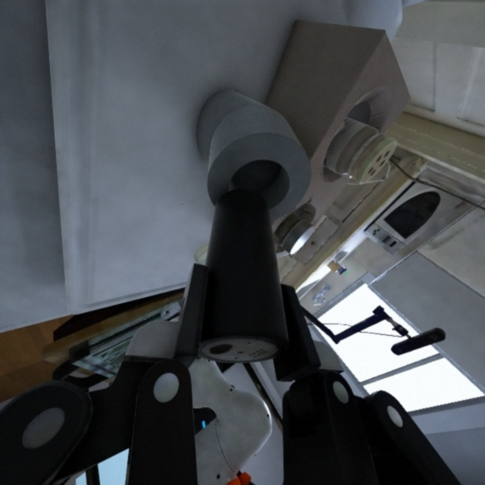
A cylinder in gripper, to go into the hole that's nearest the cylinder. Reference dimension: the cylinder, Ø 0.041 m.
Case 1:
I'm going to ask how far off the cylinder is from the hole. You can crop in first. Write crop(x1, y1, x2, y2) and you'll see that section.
crop(80, 120, 370, 410)
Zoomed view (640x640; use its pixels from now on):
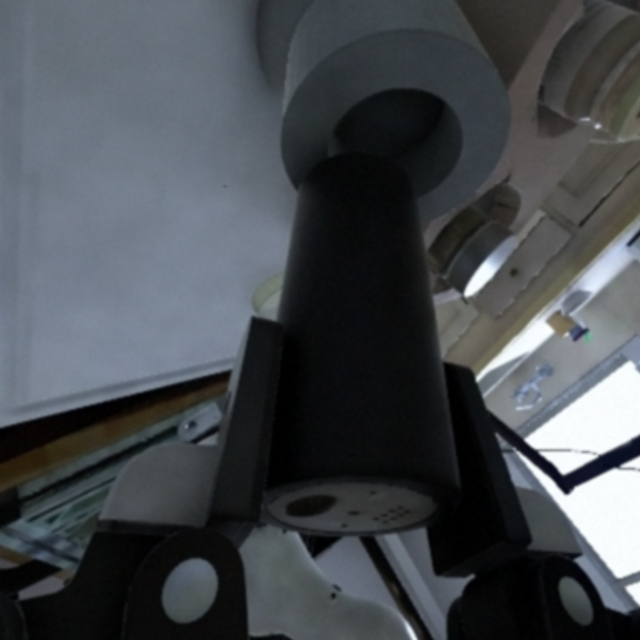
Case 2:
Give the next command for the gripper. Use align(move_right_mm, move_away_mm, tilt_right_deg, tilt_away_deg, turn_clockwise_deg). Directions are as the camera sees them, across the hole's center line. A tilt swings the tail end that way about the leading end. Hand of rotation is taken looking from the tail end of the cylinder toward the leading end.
align(15.0, -15.4, 2, 9, 0)
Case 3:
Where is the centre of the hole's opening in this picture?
(395, 153)
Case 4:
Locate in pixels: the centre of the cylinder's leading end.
(356, 206)
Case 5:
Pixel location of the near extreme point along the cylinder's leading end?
(346, 151)
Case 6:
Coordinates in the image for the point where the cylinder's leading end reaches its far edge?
(365, 251)
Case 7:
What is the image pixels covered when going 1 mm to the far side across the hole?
2.7
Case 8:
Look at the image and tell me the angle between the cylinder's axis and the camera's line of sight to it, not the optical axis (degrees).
35°
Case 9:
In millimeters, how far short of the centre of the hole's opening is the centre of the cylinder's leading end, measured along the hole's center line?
4.6 mm
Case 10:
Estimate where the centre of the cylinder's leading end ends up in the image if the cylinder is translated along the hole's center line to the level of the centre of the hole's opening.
(355, 197)
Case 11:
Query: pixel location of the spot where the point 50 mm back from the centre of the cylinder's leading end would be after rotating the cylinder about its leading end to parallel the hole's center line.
(369, 337)
